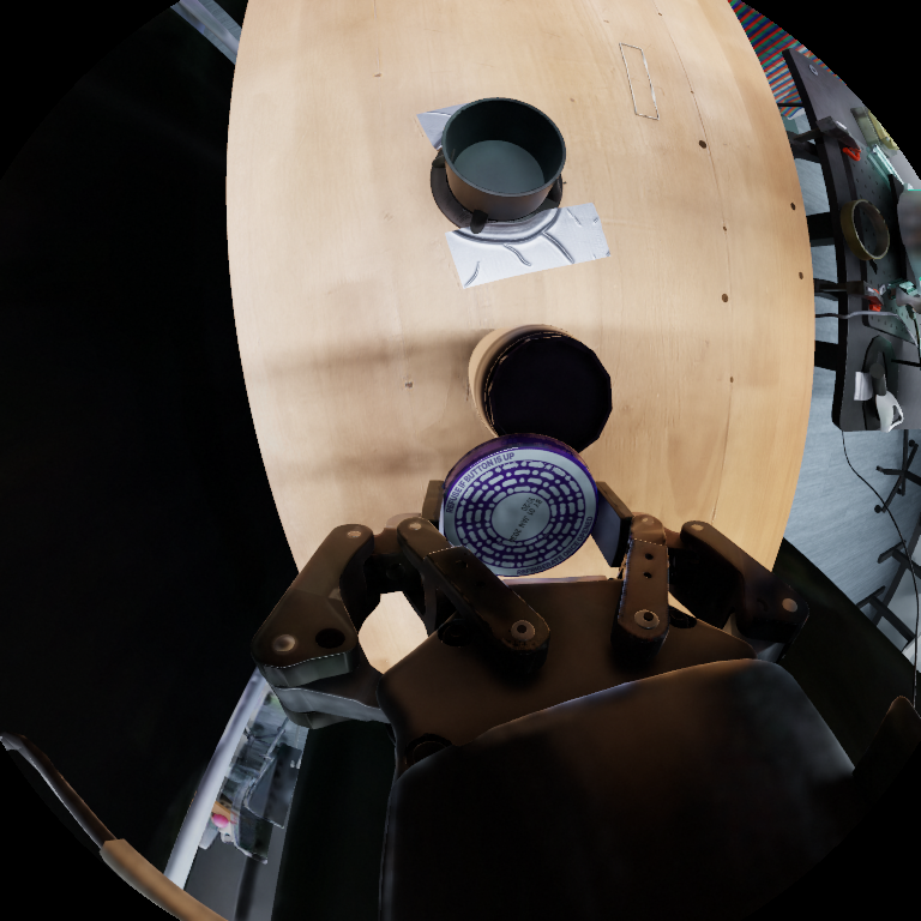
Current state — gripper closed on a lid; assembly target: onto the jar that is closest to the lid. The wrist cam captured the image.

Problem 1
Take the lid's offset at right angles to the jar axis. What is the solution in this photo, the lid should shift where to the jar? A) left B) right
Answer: B

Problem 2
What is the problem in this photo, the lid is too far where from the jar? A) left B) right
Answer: A

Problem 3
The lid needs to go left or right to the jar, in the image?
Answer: Right

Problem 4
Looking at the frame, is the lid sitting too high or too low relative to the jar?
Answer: Too low

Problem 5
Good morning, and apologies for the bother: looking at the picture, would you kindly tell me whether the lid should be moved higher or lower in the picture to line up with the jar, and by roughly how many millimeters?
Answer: Higher, by 40.0 mm

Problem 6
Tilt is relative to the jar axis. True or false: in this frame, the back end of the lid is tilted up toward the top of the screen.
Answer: False
